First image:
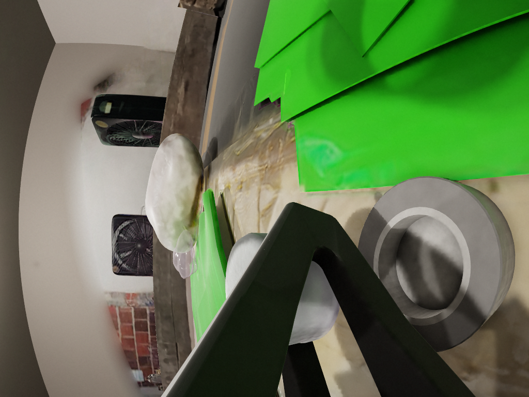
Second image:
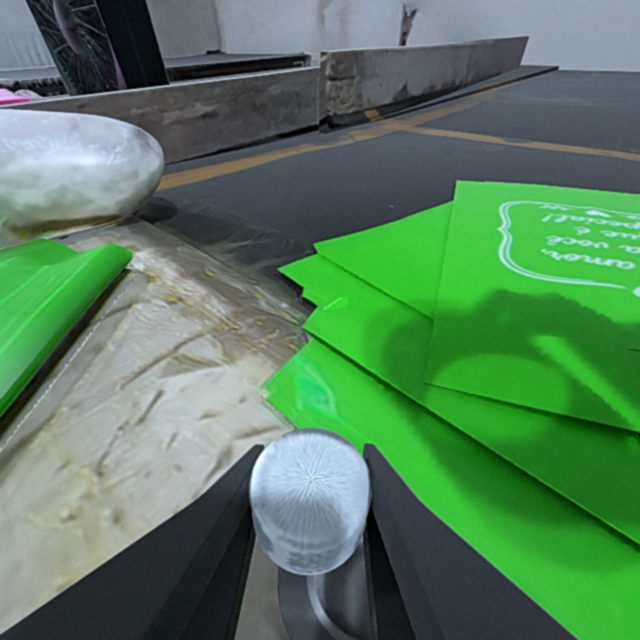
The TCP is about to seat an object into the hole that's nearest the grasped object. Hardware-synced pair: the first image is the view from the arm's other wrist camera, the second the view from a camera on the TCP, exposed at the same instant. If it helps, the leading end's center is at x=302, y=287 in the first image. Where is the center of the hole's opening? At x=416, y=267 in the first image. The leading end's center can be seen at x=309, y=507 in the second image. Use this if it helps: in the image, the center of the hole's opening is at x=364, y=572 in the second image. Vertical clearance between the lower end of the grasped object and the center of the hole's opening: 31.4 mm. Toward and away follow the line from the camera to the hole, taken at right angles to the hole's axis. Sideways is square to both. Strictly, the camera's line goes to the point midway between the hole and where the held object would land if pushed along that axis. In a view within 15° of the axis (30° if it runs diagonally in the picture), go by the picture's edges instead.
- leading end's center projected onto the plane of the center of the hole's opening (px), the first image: x=375, y=275
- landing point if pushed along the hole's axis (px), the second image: x=314, y=546
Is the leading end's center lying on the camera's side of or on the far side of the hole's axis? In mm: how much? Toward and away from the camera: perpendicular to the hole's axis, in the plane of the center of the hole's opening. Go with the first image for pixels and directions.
17.8 mm to the far side
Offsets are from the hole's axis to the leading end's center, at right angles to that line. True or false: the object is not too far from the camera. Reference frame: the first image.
False
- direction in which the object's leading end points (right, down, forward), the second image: [-0.03, 0.76, 0.65]
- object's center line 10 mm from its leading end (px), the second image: x=310, y=492
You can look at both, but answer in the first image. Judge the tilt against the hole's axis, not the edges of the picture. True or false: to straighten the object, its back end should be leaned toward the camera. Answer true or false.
false
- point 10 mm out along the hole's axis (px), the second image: x=365, y=562
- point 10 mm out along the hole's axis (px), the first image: x=398, y=271
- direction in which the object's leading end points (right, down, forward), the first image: [0.89, 0.09, 0.45]
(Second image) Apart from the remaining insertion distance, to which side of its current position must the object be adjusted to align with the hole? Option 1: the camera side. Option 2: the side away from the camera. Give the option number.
1
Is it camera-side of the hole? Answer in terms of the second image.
No.
